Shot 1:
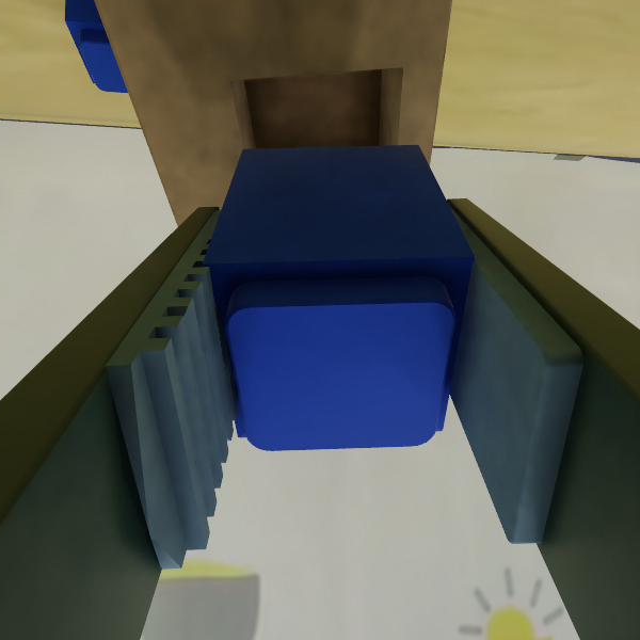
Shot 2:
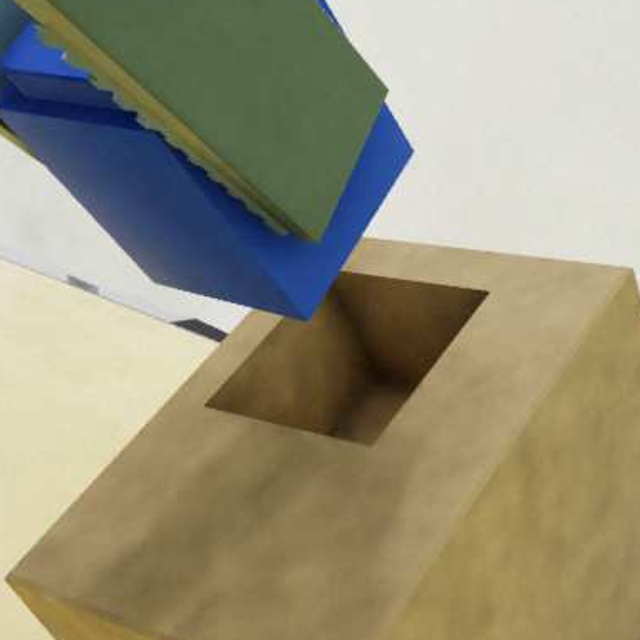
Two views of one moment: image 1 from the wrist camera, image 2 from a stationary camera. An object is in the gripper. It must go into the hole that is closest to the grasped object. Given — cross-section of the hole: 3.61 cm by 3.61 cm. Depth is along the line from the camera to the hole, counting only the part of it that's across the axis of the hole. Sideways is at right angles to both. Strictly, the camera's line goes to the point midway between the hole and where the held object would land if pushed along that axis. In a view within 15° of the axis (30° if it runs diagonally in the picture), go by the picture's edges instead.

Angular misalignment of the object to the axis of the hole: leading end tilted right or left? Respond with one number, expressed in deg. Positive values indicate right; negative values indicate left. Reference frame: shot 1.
2

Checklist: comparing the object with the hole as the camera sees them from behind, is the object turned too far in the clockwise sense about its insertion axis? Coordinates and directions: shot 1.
Yes

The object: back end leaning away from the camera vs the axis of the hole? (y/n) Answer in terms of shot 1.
no

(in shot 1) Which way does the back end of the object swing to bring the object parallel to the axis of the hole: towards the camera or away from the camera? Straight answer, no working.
away

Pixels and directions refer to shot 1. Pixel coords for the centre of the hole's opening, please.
(321, 150)

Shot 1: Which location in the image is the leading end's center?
(332, 225)

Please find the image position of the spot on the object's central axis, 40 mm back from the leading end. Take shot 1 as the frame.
(340, 367)

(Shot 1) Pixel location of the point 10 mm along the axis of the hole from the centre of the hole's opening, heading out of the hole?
(324, 175)

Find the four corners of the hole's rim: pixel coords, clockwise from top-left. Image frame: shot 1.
(229, 80), (403, 67), (393, 204), (256, 216)

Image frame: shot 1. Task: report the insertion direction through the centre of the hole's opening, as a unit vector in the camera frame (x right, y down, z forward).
[-0.09, -0.76, 0.65]

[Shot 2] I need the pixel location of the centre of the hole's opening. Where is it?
(346, 349)

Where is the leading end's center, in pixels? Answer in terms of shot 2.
(282, 218)

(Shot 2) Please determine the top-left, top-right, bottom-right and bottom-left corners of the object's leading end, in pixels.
(260, 129), (416, 151), (308, 323), (153, 284)

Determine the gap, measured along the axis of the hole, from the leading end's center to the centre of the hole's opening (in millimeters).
27 mm

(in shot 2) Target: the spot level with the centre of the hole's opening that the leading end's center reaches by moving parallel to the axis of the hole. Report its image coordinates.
(346, 348)

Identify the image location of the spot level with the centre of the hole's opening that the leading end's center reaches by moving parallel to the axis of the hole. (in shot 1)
(322, 150)
